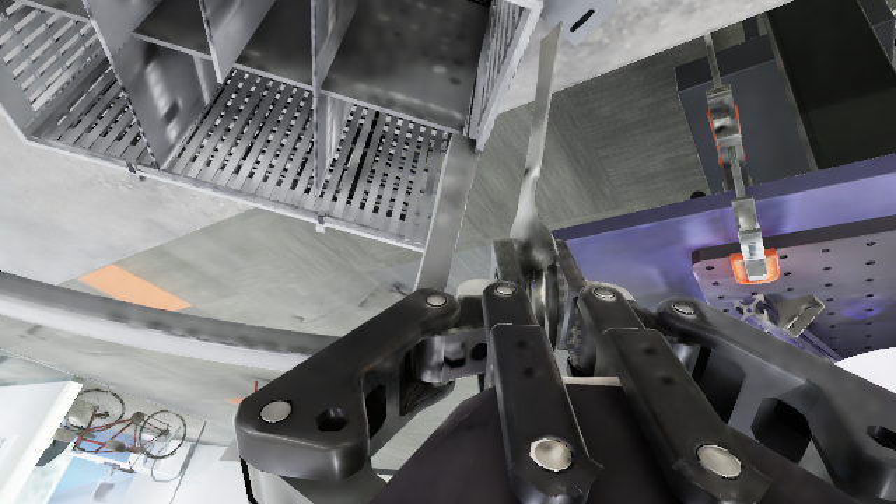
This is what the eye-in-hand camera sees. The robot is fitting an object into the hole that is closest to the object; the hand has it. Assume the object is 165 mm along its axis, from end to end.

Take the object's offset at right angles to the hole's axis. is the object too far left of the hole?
yes
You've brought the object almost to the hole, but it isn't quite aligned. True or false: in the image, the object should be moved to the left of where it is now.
False
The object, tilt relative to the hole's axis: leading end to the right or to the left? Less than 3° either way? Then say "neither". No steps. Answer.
neither
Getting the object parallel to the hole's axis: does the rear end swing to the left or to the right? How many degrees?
left, 0.5°
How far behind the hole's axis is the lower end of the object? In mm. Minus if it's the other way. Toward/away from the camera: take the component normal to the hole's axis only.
-4.6
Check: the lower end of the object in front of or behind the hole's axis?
in front
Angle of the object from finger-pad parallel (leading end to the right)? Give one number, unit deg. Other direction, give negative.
7.3
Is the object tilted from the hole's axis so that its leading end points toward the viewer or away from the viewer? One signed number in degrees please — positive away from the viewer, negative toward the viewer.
-1.4
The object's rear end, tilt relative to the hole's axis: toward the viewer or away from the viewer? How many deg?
away, 1.4°
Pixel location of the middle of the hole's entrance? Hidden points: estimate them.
(581, 20)
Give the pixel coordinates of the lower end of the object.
(551, 31)
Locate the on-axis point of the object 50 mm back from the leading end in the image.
(546, 102)
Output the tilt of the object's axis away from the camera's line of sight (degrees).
33.2°
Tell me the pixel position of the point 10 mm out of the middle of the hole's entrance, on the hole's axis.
(581, 32)
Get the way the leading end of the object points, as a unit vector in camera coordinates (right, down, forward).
[0.16, -0.84, 0.52]
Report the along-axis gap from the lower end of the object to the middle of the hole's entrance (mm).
15.9 mm
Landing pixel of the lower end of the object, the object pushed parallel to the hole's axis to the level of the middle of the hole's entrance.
(553, 13)
